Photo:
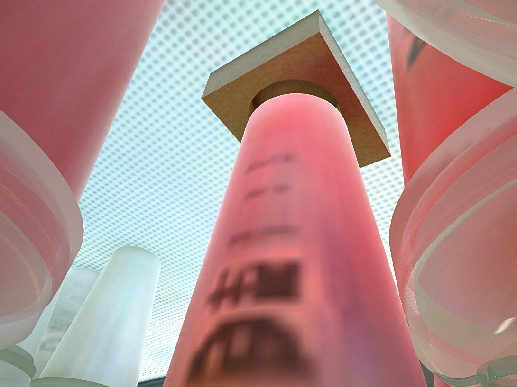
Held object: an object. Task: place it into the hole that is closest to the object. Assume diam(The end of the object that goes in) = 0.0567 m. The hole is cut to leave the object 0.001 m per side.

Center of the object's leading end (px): [295, 134]
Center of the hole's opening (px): [293, 120]
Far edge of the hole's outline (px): [292, 154]
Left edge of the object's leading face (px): [247, 132]
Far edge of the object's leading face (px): [294, 169]
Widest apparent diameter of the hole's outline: 93 px
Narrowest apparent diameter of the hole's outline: 75 px
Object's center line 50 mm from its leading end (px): [295, 206]
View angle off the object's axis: 38.2°
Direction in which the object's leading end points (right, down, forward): [0.06, -0.67, 0.74]
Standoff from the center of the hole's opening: 36.3 mm
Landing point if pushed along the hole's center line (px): [297, 96]
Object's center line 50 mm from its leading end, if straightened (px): [293, 207]

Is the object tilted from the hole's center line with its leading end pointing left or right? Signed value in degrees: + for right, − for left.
-1.0

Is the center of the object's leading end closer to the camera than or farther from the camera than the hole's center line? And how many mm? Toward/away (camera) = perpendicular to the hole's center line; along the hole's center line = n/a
Closer, 17.9 mm

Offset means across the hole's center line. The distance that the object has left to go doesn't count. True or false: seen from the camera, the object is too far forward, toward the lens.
True
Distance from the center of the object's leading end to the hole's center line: 18.0 mm
